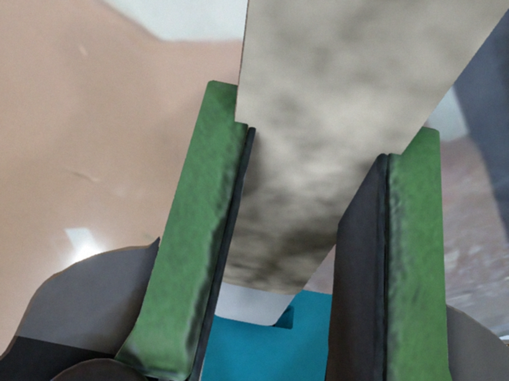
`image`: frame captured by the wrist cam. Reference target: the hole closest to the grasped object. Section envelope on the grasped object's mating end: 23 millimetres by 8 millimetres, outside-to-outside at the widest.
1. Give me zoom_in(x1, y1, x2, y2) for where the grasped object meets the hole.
zoom_in(100, 181, 300, 381)
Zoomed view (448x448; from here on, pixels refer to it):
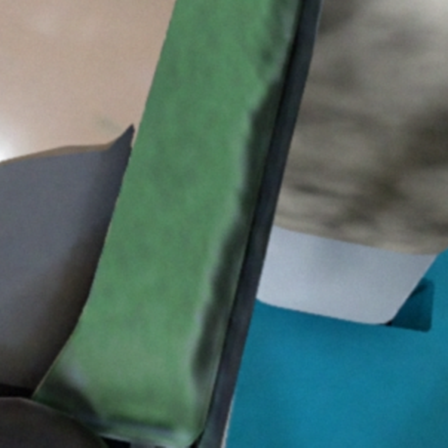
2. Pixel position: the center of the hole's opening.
(365, 294)
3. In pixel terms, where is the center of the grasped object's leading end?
(322, 291)
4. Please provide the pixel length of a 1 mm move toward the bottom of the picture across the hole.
6.0
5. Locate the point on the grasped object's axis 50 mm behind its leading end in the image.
(364, 183)
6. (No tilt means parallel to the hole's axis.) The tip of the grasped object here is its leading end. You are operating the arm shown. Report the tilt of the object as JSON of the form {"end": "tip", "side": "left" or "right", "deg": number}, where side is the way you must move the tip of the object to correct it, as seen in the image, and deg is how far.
{"end": "tip", "side": "left", "deg": 3}
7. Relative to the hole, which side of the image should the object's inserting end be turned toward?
Left
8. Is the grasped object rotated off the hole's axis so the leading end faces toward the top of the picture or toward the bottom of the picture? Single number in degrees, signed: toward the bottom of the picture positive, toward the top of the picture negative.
6
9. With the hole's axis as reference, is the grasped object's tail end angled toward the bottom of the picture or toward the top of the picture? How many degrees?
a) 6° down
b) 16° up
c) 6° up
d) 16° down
c
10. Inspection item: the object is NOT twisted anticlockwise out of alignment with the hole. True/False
True
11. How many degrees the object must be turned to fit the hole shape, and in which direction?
2° counterclockwise
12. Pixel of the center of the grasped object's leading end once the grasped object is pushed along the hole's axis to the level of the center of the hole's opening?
(319, 294)
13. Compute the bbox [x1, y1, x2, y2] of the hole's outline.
[292, 256, 435, 333]
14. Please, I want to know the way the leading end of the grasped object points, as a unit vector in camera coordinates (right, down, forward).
[-0.12, 0.51, 0.85]
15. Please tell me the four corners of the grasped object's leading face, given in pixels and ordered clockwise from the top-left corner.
(268, 256), (385, 279), (378, 327), (258, 303)
